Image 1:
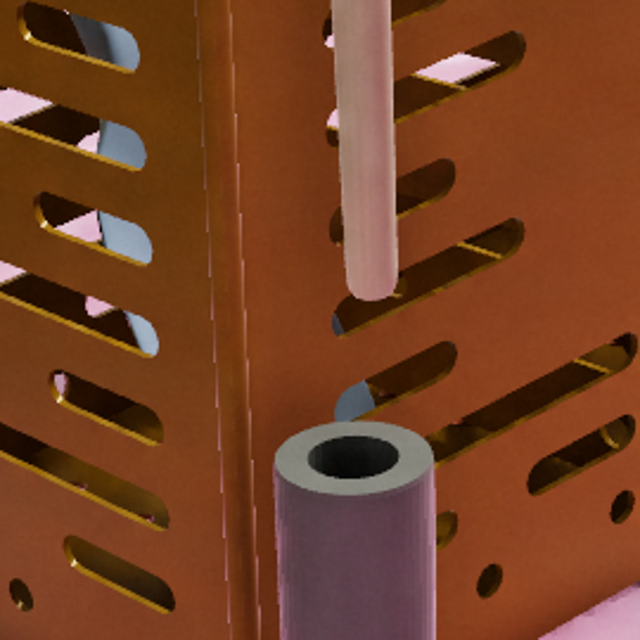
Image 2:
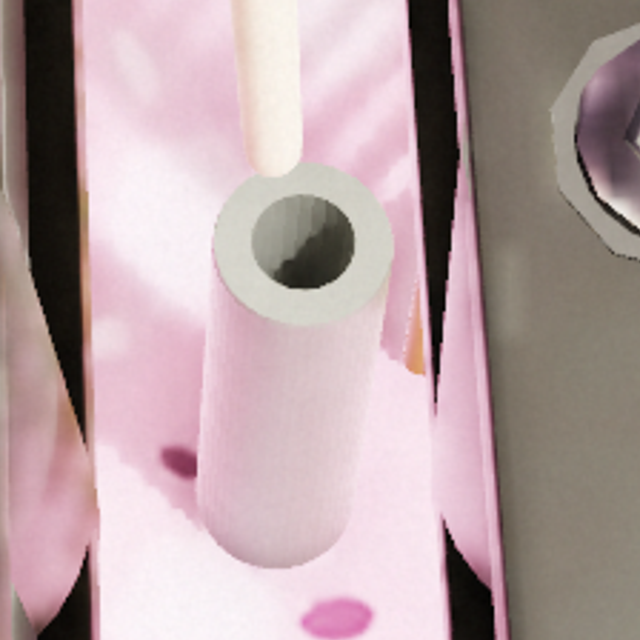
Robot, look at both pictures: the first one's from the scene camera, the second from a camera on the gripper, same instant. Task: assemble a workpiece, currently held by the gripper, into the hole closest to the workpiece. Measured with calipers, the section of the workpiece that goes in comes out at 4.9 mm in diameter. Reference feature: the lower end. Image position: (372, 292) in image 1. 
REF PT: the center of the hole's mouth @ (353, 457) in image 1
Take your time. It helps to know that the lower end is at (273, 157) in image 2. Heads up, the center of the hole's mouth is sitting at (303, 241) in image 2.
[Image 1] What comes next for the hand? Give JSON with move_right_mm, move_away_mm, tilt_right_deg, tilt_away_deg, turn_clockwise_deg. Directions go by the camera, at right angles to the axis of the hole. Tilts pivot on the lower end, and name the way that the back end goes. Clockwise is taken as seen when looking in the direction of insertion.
{"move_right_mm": -2.2, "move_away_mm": 3.6, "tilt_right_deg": 1, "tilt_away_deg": 4, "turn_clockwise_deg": 0}
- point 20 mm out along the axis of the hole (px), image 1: (347, 266)
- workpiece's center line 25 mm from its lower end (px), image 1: (362, 40)
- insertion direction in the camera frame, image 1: [0.13, 0.85, 0.50]
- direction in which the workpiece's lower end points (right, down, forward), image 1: [0.16, 0.81, 0.56]
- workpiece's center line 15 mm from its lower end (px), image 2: (266, 58)
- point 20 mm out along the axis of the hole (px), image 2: (316, 122)
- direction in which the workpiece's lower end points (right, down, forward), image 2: [0.00, 0.65, 0.76]
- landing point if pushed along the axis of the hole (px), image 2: (263, 269)
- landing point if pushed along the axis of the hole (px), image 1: (376, 474)
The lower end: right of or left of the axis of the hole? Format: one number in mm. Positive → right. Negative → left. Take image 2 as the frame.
-3.1
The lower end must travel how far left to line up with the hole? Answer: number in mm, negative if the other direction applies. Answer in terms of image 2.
-3.1
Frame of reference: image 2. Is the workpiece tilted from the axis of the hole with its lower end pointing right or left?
right
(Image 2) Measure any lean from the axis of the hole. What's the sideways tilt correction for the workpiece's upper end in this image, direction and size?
Right, 4.4°
